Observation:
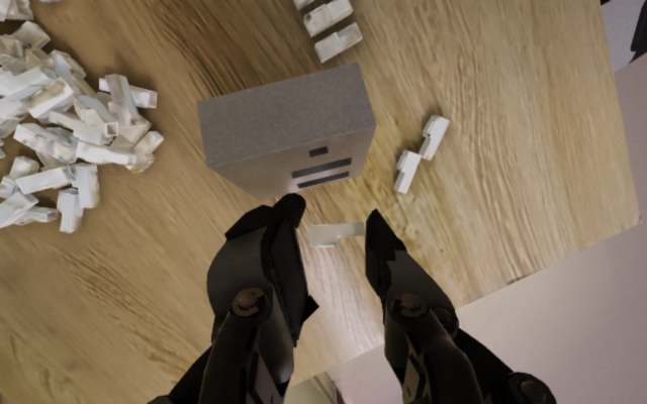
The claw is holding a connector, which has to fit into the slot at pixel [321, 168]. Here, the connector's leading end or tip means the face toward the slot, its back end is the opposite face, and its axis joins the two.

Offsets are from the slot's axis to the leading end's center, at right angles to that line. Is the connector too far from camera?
Yes
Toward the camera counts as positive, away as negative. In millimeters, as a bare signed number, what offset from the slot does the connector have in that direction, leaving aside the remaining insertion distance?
-15.3
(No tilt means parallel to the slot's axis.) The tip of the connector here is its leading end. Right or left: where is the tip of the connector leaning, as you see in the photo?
right
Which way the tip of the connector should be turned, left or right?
It should be turned to the left.
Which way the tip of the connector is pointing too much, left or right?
It points too much to the right.
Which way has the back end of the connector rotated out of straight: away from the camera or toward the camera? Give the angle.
Away from the camera, 9.2°
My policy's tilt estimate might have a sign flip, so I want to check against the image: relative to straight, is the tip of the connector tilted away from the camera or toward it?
The tip is tilted toward the camera.
